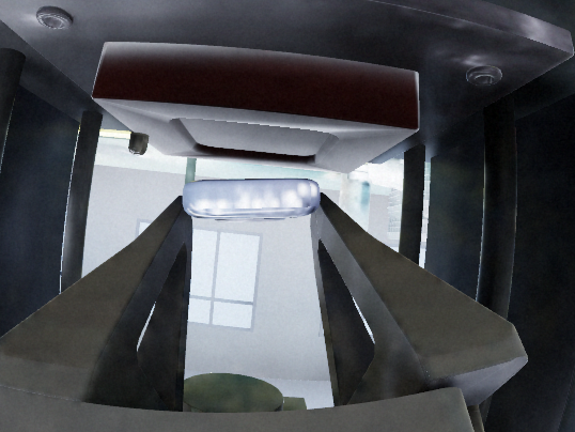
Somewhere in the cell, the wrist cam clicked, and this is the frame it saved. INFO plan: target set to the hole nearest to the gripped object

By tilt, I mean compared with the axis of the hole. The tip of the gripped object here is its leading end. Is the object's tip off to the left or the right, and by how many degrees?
The left, 7°

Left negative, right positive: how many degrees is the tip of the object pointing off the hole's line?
-7°
